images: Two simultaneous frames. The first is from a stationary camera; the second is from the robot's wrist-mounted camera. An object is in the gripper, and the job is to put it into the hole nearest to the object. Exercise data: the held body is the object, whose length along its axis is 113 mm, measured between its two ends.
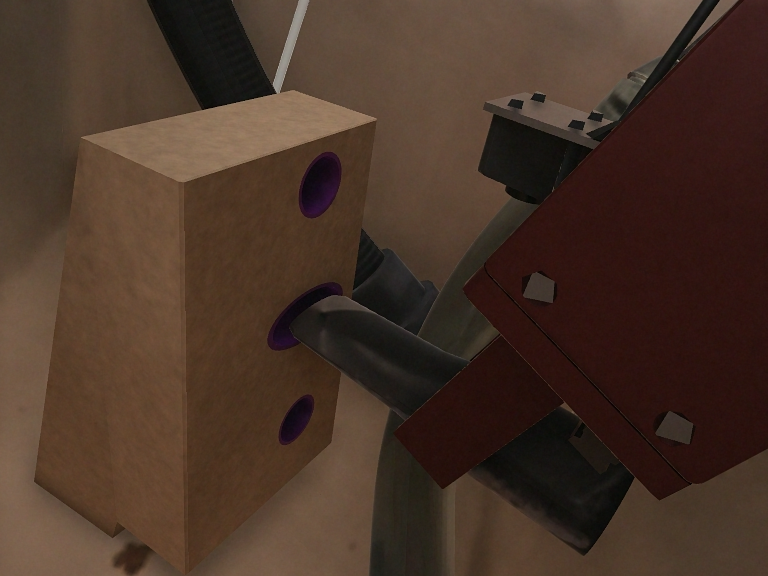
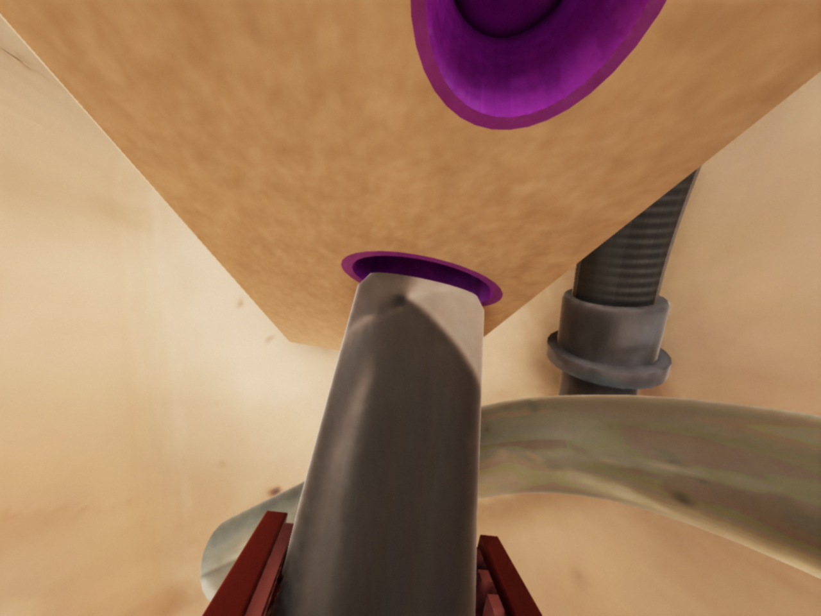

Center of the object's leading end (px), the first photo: (314, 311)
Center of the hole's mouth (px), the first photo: (307, 315)
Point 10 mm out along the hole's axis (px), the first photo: (330, 326)
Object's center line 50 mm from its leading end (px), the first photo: (432, 388)
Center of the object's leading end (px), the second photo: (424, 286)
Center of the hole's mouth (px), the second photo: (423, 283)
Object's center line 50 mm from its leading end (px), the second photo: (387, 535)
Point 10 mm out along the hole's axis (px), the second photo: (418, 317)
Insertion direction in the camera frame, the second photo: [0.14, -0.89, 0.44]
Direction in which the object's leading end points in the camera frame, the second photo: [0.15, -0.93, 0.32]
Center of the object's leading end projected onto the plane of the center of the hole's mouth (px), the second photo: (425, 277)
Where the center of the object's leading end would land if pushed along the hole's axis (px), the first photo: (308, 308)
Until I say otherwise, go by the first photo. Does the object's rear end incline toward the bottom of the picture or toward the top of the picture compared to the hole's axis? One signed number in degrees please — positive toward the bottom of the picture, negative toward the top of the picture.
+5.6
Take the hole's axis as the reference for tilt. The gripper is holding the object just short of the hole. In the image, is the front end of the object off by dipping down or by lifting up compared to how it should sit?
up
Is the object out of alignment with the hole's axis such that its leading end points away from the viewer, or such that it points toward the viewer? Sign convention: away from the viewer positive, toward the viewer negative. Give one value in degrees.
-4.6
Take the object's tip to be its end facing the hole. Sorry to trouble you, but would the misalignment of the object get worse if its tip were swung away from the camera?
No
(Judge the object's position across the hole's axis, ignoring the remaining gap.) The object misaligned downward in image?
No
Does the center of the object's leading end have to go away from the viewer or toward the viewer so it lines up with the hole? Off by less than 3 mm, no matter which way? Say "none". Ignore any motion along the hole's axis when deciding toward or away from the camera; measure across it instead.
none
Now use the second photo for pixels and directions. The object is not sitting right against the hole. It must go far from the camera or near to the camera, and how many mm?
Far from the camera, by 3.0 mm.
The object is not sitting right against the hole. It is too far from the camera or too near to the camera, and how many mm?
Too near to the camera, by 3.0 mm.
